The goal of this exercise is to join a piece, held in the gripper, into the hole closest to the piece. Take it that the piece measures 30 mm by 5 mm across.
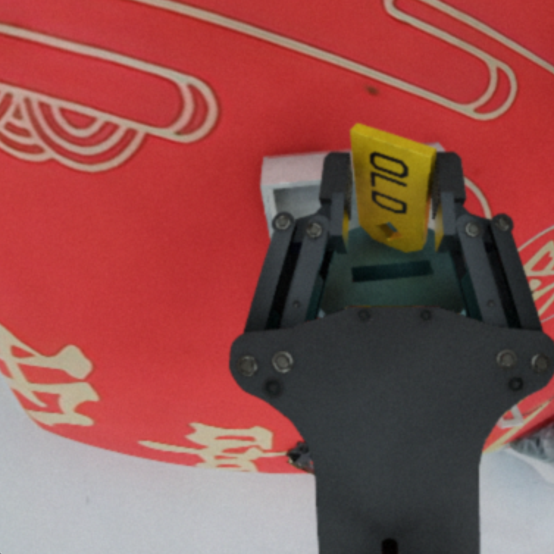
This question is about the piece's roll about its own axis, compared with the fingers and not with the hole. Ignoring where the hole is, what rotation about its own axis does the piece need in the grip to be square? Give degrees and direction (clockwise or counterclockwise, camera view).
27° counterclockwise
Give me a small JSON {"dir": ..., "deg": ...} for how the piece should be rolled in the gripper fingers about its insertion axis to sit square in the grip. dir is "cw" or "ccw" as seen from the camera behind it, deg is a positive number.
{"dir": "ccw", "deg": 27}
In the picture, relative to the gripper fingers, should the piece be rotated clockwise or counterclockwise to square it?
It should be rotated counterclockwise.
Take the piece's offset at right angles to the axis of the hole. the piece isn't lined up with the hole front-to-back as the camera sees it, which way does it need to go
forward, toward the camera
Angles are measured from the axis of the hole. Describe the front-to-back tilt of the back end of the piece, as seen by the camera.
Leaning toward the camera
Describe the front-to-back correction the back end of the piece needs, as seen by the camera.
Leaning away from the camera
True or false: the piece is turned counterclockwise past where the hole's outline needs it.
False
